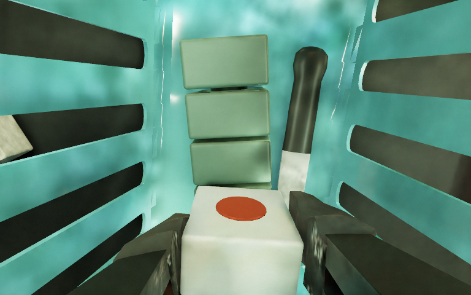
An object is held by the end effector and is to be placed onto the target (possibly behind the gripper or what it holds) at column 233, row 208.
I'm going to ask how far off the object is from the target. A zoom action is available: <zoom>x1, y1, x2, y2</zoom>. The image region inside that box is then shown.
<zoom>170, 135, 330, 295</zoom>
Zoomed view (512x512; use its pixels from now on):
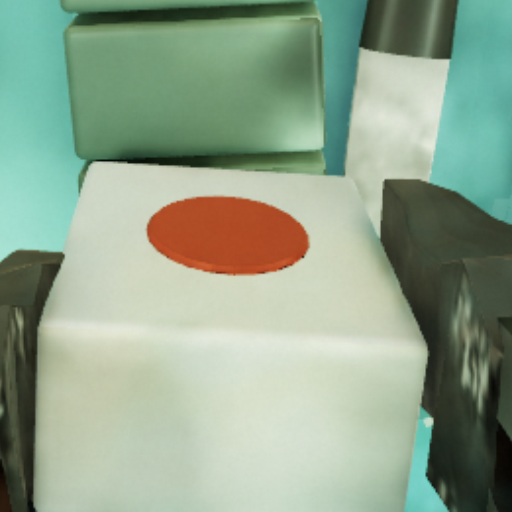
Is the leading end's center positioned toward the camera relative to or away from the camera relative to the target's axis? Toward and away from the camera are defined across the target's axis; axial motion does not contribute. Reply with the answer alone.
Toward
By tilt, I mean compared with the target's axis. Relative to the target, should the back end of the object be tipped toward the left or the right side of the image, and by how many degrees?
Toward the left side, 3 degrees
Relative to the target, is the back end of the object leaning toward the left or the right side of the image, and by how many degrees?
Toward the right side, 3 degrees
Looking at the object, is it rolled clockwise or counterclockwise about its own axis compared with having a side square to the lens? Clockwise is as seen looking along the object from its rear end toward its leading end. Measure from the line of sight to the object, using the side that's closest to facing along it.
Clockwise
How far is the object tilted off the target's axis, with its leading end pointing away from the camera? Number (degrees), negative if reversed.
0
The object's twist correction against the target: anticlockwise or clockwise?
The twist correction is anticlockwise.
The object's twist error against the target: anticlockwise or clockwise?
The twist error is clockwise.
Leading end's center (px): (216, 236)
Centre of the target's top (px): (204, 233)
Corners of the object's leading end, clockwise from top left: (89, 158), (354, 174), (337, 311), (83, 297)
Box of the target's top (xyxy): [74, 164, 331, 300]
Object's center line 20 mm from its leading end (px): (221, 318)
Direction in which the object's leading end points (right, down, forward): [-0.02, -0.24, 0.97]
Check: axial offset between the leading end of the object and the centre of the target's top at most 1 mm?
No
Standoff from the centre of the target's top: 7 mm
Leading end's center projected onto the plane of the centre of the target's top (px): (218, 214)
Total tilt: 3 degrees
